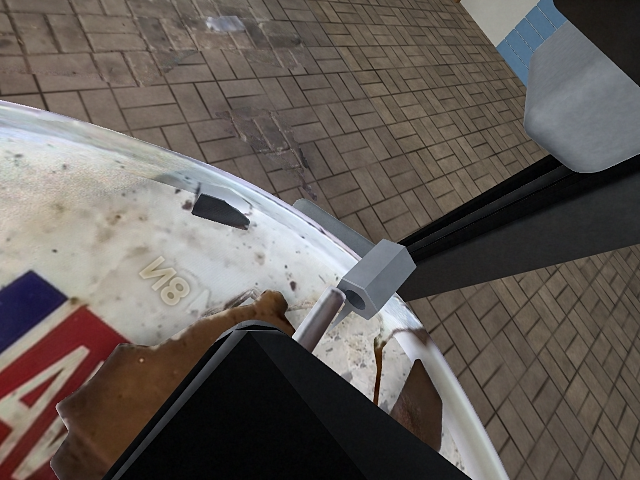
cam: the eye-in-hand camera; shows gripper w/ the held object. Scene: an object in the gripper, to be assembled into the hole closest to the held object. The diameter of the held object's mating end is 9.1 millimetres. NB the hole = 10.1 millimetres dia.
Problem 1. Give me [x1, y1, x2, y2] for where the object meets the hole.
[280, 230, 390, 340]
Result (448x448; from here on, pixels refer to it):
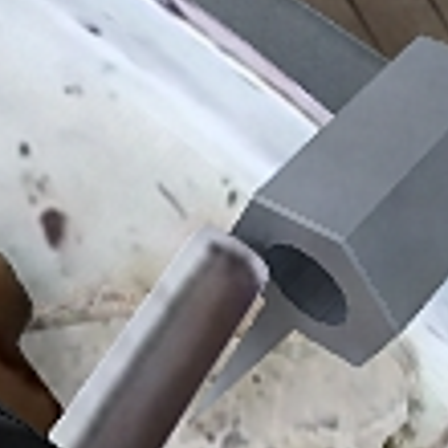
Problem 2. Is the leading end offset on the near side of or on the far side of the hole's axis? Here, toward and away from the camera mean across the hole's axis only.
Far side
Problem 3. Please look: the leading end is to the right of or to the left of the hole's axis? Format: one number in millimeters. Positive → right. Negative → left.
-7.2
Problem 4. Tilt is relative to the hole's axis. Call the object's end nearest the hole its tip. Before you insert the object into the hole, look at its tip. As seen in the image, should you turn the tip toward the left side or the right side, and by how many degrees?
The right side, 11 degrees
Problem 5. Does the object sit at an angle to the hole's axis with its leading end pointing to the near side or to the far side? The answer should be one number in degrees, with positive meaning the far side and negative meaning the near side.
-12
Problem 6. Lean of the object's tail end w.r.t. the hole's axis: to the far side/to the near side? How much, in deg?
12° to the far side
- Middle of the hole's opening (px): [305, 284]
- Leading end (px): [235, 249]
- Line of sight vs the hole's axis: 63°
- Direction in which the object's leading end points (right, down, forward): [0.57, -0.75, 0.35]
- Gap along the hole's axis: 1.5 mm
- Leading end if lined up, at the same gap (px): [296, 295]
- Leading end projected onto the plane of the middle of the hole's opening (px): [244, 239]
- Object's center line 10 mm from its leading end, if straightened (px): [166, 316]
